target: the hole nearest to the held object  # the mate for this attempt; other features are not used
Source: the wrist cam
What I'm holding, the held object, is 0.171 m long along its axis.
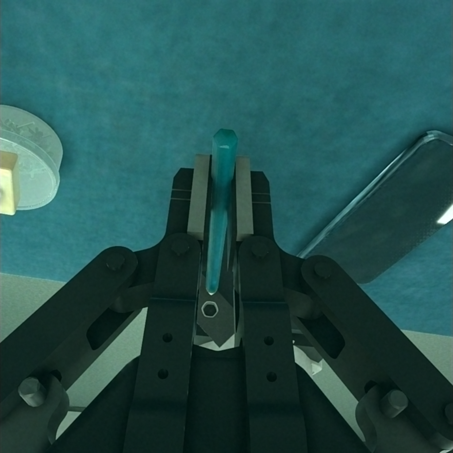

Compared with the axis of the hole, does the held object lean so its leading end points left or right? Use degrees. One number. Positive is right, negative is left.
-1.4
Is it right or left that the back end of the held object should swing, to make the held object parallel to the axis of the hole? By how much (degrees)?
Left, 1.4 degrees
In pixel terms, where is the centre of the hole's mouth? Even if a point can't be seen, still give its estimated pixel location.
(209,309)
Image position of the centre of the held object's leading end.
(211,294)
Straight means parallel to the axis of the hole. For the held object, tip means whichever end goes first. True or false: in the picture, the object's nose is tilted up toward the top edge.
False
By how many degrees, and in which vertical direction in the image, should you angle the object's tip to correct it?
11.5° up
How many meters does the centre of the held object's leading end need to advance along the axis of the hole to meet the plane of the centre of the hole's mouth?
Unclear when looking along the axis: roughly 0.0000 to 0.0110 m. A side view would settle it.
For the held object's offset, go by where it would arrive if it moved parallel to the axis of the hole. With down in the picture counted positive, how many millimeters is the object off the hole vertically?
-9.0 mm
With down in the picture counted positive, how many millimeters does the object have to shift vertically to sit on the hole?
9.0 mm
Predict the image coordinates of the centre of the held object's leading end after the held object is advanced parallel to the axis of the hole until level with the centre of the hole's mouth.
(211,295)
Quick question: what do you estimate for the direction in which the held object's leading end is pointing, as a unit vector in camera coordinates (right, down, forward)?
[-0.06, 0.41, 0.91]
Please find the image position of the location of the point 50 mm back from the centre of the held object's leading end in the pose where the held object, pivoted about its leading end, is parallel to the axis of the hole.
(211,288)
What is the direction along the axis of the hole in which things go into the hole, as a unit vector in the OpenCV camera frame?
[-0.03, 0.22, 0.98]
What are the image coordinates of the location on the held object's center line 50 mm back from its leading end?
(213,269)
